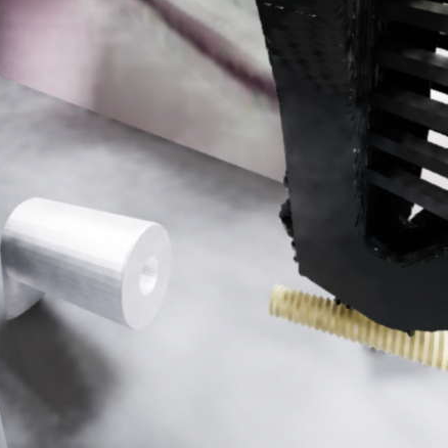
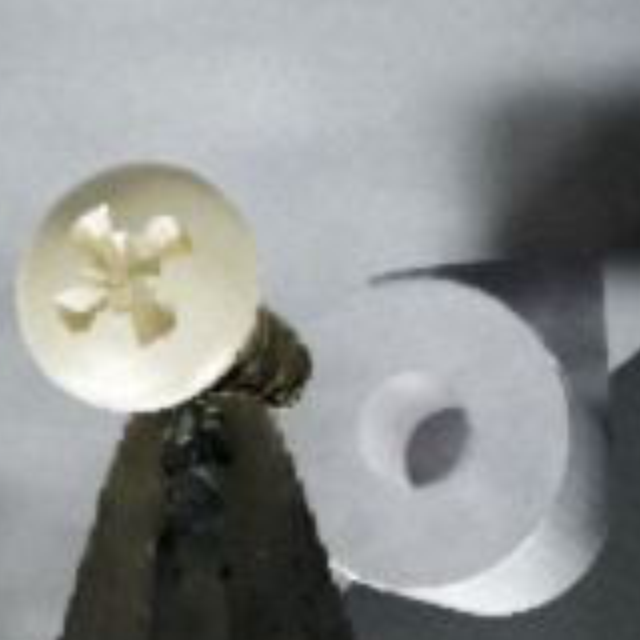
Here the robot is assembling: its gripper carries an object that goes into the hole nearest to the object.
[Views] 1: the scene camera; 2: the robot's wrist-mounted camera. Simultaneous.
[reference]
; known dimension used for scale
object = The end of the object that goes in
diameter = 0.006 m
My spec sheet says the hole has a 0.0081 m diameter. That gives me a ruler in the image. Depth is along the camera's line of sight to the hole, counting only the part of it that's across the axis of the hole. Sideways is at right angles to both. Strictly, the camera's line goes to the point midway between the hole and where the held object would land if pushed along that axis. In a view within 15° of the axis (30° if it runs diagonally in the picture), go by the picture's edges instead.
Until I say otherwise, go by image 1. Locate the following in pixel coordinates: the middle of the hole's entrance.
(149, 275)

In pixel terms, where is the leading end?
(273, 299)

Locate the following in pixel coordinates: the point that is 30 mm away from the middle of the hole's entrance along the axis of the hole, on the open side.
(318, 329)

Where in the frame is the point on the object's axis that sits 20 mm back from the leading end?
(422, 344)

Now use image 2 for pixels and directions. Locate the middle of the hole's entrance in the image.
(414, 429)

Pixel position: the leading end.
(263, 368)

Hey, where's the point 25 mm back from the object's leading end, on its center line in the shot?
(137, 285)

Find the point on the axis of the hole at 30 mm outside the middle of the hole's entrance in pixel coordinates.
(313, 356)

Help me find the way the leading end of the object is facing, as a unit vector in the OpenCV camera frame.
[0.25, 0.32, 0.91]

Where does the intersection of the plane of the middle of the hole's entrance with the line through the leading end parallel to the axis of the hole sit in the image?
(346, 420)

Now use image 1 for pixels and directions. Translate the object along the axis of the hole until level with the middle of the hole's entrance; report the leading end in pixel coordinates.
(160, 266)

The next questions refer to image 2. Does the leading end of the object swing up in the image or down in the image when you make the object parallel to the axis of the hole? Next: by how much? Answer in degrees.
down, 1°

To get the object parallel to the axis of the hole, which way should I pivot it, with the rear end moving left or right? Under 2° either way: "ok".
ok

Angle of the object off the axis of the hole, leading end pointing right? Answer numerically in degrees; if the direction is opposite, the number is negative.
-1

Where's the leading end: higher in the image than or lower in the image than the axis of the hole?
higher

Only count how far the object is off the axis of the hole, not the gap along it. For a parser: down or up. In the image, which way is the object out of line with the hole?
up

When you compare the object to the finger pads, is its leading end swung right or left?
right
